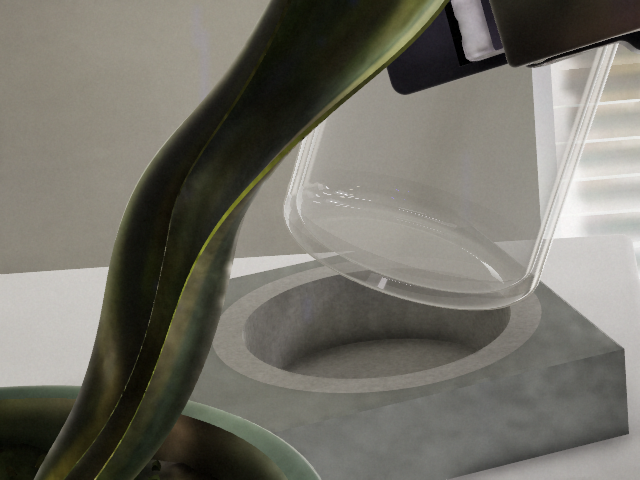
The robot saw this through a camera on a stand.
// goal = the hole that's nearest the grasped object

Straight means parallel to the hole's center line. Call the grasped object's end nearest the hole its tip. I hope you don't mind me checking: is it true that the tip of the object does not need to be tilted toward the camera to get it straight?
Yes
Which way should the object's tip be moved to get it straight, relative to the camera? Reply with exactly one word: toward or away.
away
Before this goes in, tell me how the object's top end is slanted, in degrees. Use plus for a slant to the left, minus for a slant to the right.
-20.9°
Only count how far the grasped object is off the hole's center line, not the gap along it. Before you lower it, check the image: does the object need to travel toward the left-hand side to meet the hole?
Yes
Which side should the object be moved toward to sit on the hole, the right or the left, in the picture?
left
